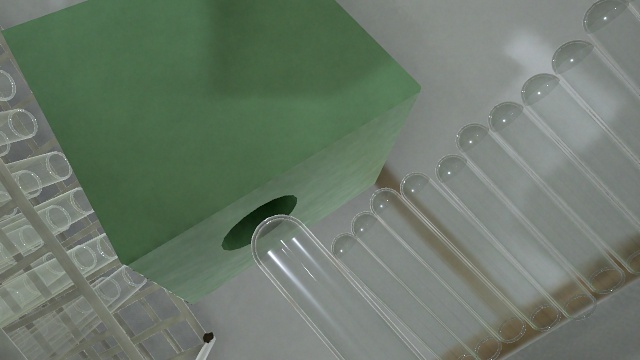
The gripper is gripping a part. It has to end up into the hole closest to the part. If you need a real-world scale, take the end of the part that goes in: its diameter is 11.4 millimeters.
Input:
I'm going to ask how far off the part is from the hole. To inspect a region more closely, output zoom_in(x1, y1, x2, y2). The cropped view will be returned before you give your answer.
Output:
zoom_in(130, 100, 390, 360)
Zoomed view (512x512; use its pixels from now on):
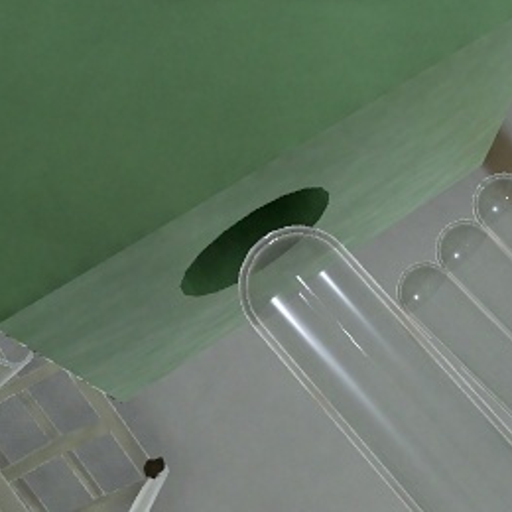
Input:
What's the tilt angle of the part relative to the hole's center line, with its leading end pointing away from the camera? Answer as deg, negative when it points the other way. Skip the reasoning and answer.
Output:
-6.6
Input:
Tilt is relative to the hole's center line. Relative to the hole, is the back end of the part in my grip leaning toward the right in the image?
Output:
Yes
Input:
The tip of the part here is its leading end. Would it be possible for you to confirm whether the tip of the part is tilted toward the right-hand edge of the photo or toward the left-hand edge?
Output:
It is tilted toward the left-hand edge.
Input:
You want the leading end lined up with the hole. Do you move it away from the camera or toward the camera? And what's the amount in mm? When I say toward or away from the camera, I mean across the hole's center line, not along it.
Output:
Away, 2.5 mm
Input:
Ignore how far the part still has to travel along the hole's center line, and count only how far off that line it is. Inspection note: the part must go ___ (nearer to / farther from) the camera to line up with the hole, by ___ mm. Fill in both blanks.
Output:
Farther from, 2.5 mm
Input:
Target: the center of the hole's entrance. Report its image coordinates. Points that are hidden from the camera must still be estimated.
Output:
[258, 243]
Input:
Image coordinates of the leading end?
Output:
[259, 241]
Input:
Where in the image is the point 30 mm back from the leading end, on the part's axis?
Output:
[476, 486]
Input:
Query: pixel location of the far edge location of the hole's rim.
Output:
[272, 262]
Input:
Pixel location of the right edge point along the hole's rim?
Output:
[329, 194]
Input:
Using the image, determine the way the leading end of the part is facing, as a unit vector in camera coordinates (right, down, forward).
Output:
[-0.68, -0.72, 0.18]
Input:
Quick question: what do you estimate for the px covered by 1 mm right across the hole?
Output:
10.1
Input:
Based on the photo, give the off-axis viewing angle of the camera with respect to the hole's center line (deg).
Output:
72.1°
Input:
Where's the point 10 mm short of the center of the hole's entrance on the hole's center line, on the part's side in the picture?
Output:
[314, 324]
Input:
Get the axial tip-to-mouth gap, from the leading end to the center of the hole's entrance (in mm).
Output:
0.8 mm
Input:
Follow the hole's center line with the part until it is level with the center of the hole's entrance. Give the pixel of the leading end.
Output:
[255, 235]
